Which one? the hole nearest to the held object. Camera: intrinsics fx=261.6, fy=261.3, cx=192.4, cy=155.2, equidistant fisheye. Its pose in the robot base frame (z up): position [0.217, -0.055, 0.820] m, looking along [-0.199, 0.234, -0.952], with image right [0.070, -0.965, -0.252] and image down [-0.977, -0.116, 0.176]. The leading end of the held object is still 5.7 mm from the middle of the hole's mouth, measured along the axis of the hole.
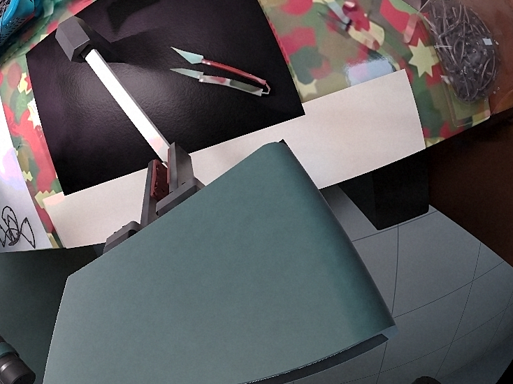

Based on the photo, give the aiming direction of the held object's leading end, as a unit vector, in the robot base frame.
[0.73, 0.68, 0.05]

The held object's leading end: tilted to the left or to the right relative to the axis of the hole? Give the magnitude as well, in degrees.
left, 1.4°

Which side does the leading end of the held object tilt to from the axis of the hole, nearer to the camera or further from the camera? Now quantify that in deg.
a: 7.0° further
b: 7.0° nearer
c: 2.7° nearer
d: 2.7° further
c

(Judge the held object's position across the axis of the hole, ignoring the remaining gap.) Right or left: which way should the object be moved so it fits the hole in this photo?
left

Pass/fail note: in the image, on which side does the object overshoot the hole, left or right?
Right

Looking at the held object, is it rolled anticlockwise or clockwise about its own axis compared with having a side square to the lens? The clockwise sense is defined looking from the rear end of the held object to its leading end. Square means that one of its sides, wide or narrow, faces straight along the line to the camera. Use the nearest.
anticlockwise

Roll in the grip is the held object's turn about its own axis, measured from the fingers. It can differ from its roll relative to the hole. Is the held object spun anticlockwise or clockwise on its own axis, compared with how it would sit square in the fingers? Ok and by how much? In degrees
Unclear from this view: probably between 2.0° clockwise and 31.0° anticlockwise. I'd look again from closer, or from another side.

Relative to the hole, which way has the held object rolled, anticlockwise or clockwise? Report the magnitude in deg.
Unclear from this view: somewhere between 13.0° clockwise and 19.0° anticlockwise. A closer look or another angle would help.

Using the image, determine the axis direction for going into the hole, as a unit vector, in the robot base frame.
[0.74, 0.68, 0.00]
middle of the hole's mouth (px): [85, 51]
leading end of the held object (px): [90, 53]
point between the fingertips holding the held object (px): [169, 160]
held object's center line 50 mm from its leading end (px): [123, 97]
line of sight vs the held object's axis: 60.6°
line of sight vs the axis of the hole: 57.0°
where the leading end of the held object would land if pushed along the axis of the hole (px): [87, 49]
